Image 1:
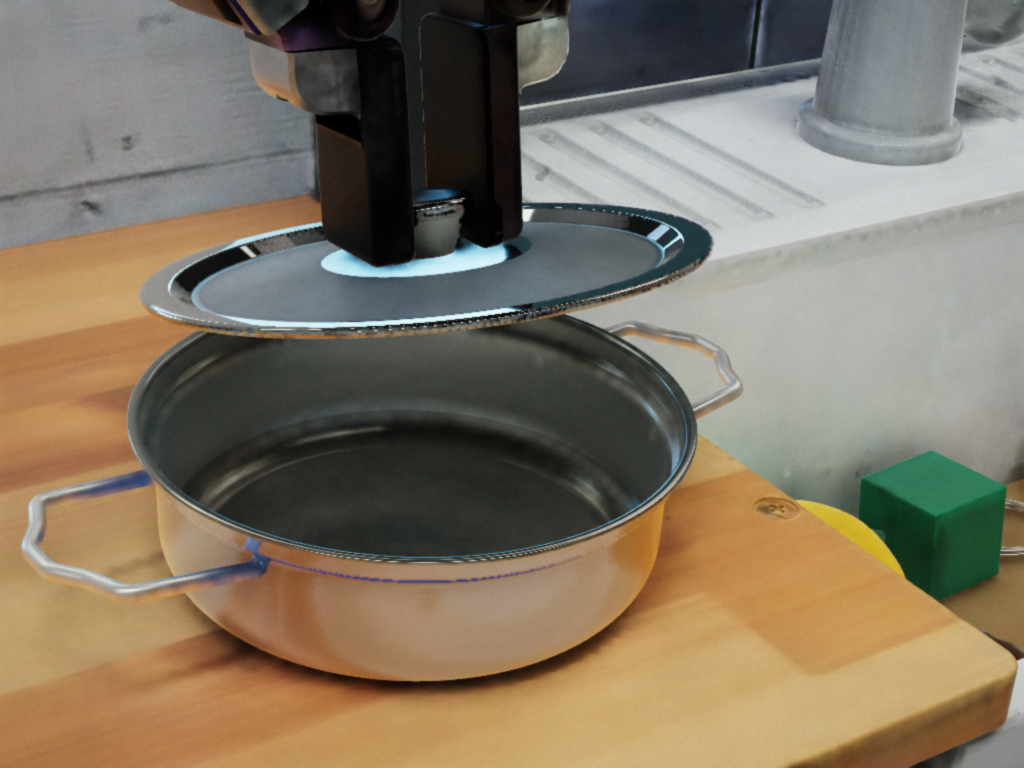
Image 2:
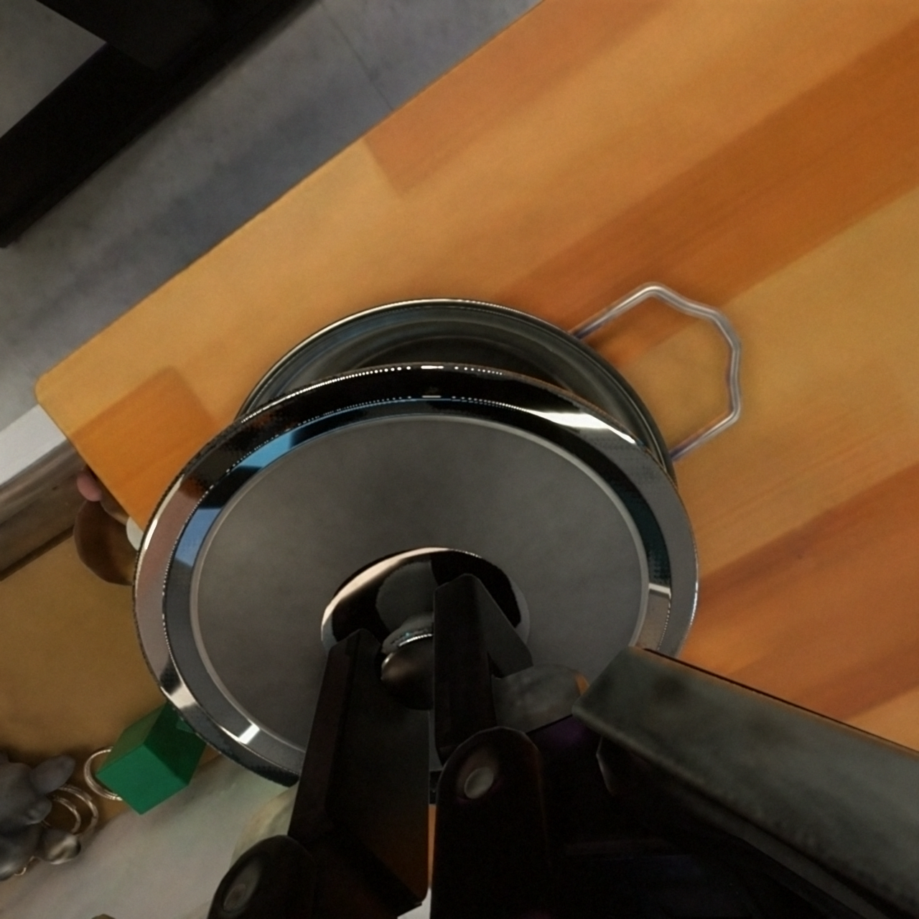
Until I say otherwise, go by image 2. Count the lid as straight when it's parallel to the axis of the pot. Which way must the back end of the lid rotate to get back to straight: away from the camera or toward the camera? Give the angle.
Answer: Toward the camera, 11°
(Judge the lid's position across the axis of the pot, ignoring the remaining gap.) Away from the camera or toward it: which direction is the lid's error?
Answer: Away from the camera.
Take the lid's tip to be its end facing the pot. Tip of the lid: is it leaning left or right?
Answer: Left.
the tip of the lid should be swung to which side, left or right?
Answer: right
